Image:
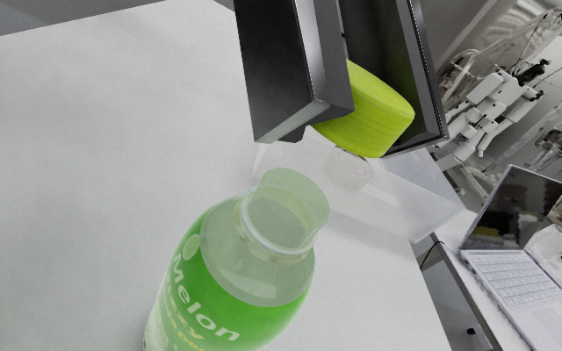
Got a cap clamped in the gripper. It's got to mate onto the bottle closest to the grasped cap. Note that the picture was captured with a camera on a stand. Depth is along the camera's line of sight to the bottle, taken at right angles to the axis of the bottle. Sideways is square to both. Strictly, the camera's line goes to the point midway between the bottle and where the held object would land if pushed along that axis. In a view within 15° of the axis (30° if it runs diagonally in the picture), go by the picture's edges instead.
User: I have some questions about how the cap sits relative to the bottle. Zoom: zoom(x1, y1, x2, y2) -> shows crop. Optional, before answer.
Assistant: zoom(190, 20, 450, 280)
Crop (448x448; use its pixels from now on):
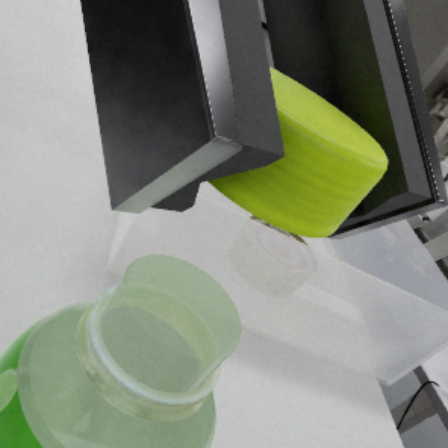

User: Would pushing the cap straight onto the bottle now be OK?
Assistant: No. Shift the cap 2.8 mm right and 5.0 mm closer to the camera. Then push it straight on.
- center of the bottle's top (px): [184, 302]
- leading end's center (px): [257, 174]
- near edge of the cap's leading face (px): [234, 203]
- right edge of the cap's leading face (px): [335, 228]
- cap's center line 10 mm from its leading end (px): [295, 121]
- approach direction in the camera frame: [-0.43, 0.68, 0.59]
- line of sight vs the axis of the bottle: 52°
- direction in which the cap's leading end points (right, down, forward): [-0.44, 0.69, 0.58]
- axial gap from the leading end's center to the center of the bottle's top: 26.7 mm
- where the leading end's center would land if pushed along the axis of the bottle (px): [182, 281]
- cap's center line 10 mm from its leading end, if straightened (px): [295, 121]
